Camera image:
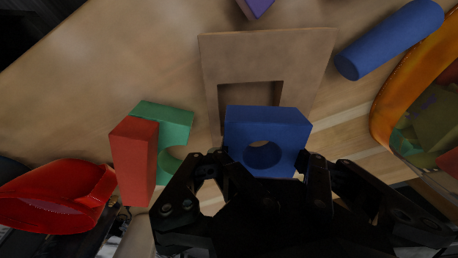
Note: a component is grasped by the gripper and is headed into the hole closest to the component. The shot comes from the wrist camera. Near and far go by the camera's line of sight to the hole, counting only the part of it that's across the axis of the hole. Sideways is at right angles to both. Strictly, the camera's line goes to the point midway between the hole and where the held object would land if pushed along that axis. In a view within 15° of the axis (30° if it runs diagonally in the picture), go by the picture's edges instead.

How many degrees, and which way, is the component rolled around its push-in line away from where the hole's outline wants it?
3° clockwise.
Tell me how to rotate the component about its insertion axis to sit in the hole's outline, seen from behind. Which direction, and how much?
Counterclockwise, 3 degrees
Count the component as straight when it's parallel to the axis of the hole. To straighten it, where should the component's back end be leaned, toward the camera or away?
It should be leaned away from the camera.
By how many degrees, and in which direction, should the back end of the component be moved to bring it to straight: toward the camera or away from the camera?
7°, away from the camera
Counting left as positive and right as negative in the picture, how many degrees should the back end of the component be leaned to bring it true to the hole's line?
-4°
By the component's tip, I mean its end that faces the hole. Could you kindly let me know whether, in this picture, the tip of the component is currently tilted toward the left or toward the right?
The tip is tilted toward the right.
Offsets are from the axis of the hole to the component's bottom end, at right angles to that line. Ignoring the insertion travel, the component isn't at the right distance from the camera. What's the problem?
It's too far from the camera.
